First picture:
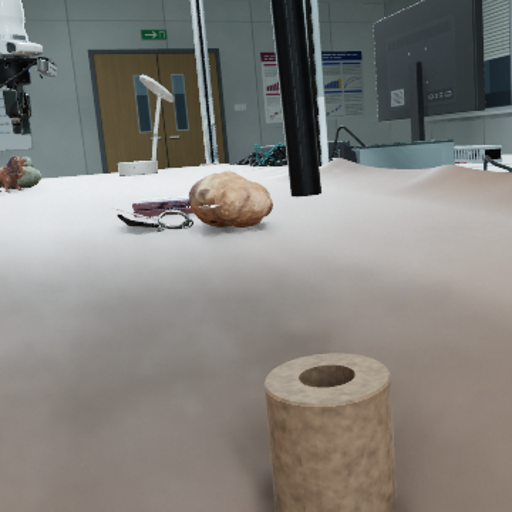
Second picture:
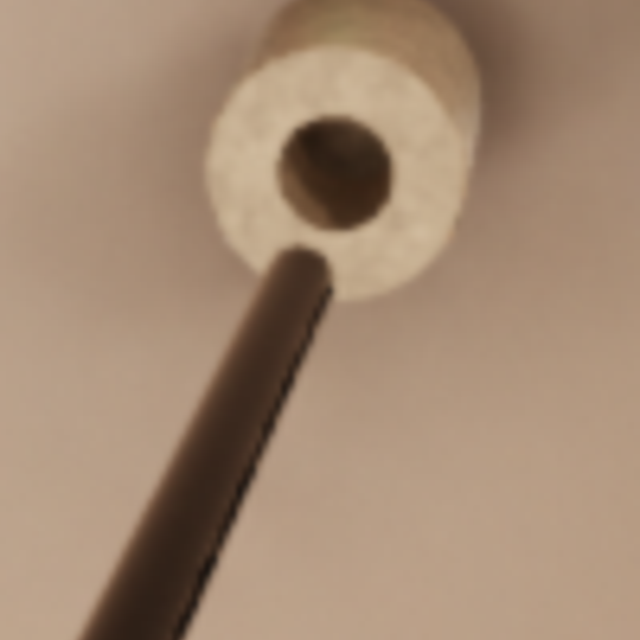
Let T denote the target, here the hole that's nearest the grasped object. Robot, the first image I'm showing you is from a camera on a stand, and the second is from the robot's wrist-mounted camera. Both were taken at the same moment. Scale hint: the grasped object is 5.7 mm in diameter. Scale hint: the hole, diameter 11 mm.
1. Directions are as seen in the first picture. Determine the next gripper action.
It's lined up and straight, so slide it straight in.
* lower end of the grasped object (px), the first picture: (306,194)
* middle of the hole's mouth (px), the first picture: (327,375)
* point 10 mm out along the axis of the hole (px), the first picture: (323,326)
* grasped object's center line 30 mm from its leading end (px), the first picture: (289,28)
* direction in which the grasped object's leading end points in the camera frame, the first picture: [0.10, 0.98, 0.17]
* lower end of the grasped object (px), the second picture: (300,280)
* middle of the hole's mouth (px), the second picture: (335,174)
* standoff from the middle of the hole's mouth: 35.5 mm
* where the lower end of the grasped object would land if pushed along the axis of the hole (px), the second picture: (342,157)
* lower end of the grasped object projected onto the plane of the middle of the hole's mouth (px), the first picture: (319,374)
